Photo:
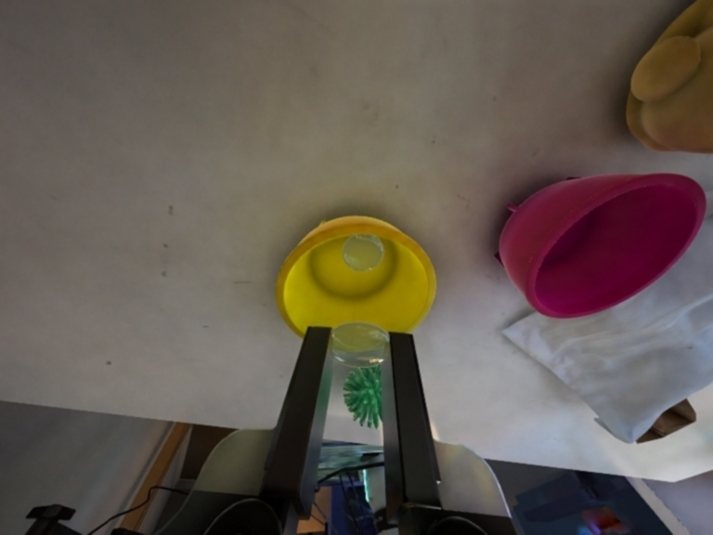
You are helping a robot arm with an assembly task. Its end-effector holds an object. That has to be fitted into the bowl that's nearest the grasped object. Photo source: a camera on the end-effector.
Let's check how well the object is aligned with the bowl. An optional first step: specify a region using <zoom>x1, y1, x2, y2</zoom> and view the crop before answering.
<zoom>210, 160, 460, 410</zoom>
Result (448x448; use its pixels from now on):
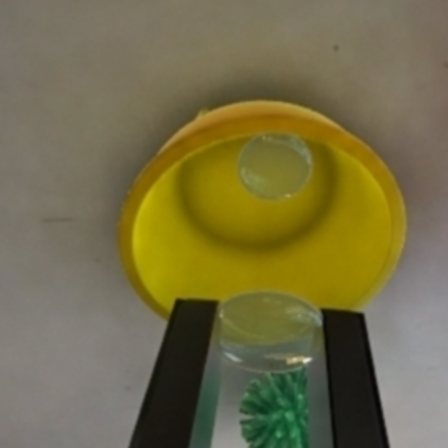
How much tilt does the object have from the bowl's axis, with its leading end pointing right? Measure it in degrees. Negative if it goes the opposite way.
+9
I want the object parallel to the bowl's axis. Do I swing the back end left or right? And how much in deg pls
Right, 9°
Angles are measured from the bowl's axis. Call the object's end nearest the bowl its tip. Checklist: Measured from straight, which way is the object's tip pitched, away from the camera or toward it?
The tip is pitched 10° toward the camera.
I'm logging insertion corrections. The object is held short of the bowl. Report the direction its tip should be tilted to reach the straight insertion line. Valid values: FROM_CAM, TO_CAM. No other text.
FROM_CAM
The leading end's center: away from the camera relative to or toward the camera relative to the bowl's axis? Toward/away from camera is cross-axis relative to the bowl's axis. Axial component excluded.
Away
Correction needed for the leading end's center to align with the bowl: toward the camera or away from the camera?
Toward
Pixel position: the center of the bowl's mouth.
(265, 253)
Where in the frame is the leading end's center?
(269, 317)
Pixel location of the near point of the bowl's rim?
(251, 134)
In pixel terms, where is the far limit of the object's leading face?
(273, 345)
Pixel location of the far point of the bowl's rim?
(274, 337)
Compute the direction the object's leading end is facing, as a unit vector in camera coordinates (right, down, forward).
[0.06, -0.66, 0.75]
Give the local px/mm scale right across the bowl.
4.8
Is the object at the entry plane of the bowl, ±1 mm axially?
No
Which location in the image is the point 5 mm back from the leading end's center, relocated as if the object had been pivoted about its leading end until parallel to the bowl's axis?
(271, 341)
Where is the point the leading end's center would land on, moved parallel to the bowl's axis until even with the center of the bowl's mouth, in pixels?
(262, 261)
